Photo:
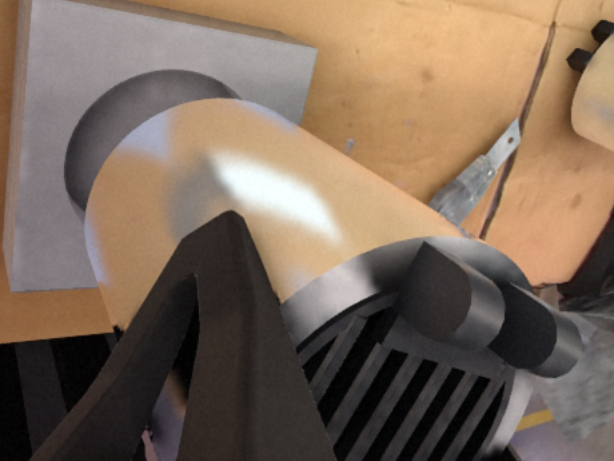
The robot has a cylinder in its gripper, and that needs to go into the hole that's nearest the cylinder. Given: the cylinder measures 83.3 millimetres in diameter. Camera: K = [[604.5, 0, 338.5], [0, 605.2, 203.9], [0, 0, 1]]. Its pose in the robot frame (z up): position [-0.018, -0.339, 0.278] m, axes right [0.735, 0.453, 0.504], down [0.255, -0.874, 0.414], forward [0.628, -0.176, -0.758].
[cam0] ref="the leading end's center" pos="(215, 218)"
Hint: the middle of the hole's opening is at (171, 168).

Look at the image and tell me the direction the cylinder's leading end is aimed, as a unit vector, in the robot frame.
[0.06, -0.04, -1.00]
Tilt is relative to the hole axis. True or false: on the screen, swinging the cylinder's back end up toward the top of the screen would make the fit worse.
True
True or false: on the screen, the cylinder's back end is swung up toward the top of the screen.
True
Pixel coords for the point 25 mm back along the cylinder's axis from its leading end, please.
(240, 249)
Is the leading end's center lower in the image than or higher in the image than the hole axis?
higher
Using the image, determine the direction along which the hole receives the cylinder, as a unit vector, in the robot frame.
[0.00, 0.00, -1.00]
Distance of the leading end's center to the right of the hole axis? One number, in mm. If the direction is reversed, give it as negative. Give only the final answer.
-2.1
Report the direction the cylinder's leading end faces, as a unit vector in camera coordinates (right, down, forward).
[-0.48, -0.37, 0.80]
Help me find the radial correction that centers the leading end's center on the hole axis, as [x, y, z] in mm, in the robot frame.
[5.1, -4.2, 0.0]
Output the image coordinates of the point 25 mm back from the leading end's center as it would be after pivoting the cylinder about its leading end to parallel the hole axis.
(243, 253)
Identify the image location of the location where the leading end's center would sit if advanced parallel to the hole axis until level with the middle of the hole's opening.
(164, 155)
